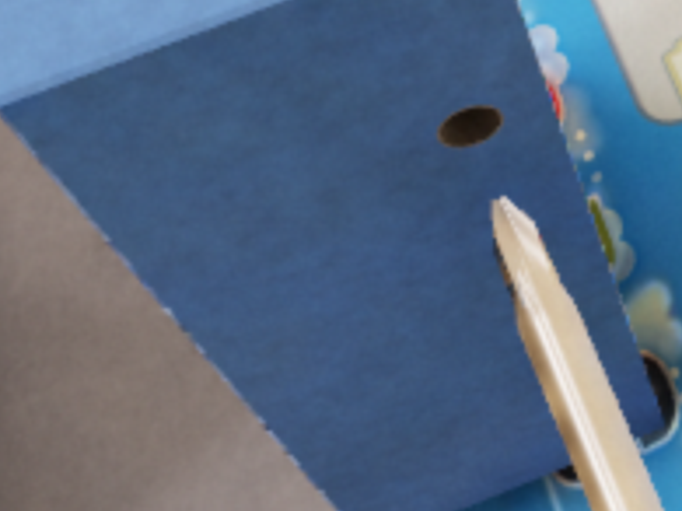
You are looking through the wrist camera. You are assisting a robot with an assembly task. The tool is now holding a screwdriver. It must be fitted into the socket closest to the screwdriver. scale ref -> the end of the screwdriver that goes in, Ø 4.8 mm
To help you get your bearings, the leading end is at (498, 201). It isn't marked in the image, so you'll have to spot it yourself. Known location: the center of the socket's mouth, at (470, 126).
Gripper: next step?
Swing the screwdriver's tail end 3° left and 5° closer to the camera, pivoting on its leading end. Move the screwdriver 4.4 mm farther from the camera. Then push it straight in.
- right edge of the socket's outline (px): (500, 115)
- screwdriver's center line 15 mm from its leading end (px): (567, 366)
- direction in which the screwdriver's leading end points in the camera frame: [-0.39, -0.78, 0.50]
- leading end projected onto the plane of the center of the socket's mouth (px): (461, 99)
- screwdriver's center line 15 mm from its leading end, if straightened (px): (556, 363)
